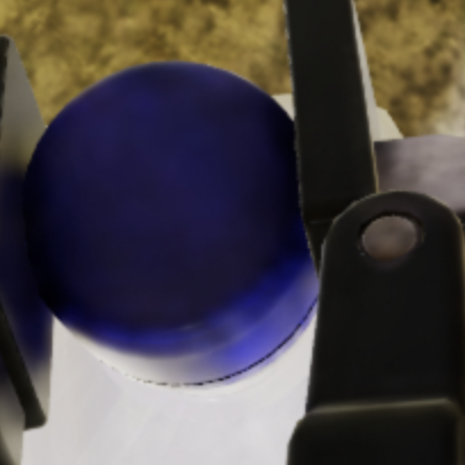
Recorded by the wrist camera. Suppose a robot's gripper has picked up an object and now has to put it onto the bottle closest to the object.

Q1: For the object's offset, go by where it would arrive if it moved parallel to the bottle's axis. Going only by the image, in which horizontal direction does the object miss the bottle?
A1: Leftward
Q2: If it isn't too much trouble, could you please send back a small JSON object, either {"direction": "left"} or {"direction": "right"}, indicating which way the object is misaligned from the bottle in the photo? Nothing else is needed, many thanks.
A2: {"direction": "left"}
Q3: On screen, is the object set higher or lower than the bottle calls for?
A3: higher
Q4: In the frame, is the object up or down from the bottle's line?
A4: It's up from the line in the frame.
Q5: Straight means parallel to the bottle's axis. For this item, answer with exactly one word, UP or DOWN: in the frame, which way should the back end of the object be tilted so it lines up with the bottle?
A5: DOWN
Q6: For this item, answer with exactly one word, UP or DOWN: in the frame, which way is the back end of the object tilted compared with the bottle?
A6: UP
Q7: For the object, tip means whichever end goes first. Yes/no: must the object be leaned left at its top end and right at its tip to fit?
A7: no
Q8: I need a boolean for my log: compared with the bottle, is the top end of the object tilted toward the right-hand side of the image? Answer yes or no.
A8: no
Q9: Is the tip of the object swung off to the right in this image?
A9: Yes.
